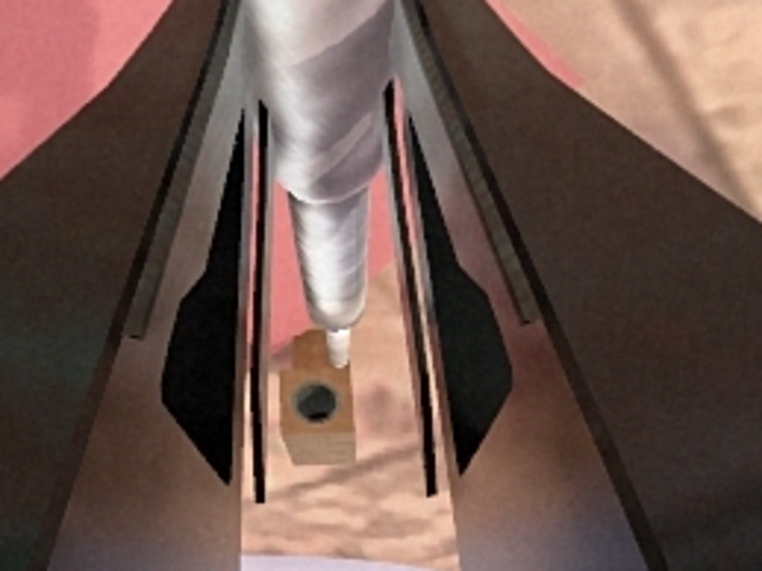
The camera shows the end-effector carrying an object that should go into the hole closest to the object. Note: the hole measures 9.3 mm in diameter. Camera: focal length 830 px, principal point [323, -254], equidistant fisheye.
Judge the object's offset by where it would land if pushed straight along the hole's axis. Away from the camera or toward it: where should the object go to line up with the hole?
Toward it
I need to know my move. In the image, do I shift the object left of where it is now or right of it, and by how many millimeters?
Left of it, 6.3 mm
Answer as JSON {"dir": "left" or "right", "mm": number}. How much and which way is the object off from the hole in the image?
{"dir": "right", "mm": 6.3}
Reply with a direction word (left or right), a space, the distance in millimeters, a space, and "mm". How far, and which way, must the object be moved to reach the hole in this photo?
left 6.3 mm
